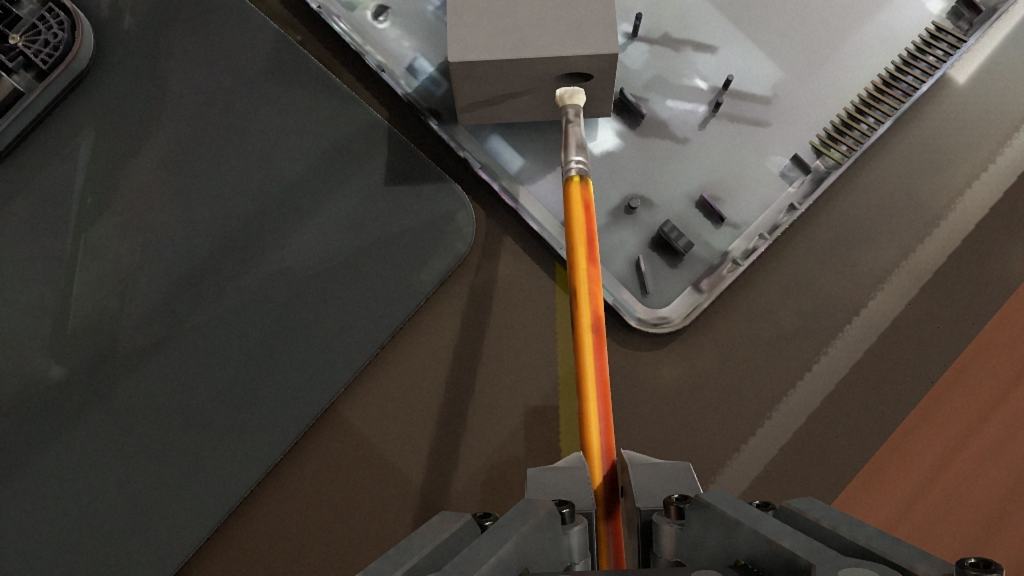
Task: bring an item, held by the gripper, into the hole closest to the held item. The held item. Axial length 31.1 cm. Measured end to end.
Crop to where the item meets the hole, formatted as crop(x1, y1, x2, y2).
crop(480, 40, 650, 210)
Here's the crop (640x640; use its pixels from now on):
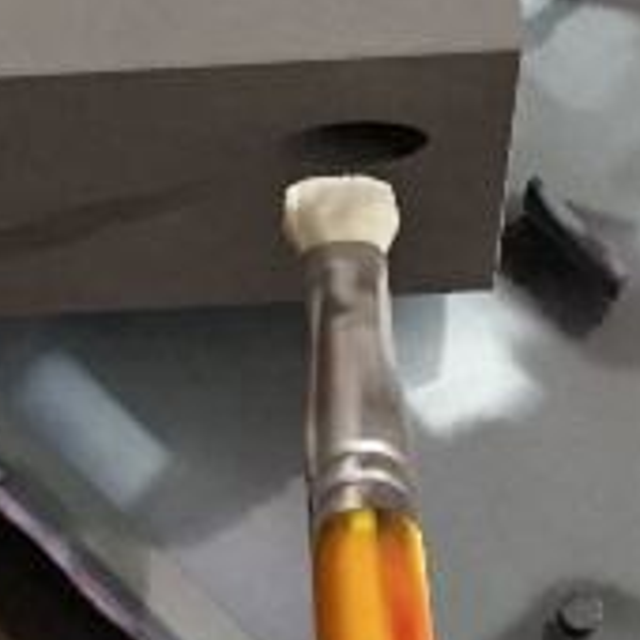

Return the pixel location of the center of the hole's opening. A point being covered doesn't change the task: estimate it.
(352, 143)

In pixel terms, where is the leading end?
(337, 178)

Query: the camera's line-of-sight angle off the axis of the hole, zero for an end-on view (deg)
57 degrees

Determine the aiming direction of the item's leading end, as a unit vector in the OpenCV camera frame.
[-0.01, -0.78, 0.63]

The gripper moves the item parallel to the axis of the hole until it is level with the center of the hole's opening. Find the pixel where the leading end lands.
(334, 133)

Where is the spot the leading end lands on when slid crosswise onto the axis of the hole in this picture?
(356, 188)

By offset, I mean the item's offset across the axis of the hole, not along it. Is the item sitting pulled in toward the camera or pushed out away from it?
Pulled in toward the camera, 1.8 mm.

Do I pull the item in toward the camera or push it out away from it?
Push it out away from the camera, 1.8 mm.

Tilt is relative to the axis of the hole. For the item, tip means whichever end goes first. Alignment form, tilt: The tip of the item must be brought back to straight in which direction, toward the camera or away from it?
The tip must be brought back 18° toward the camera.

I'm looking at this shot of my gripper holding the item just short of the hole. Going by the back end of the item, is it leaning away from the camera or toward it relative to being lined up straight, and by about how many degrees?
Toward the camera, 18°
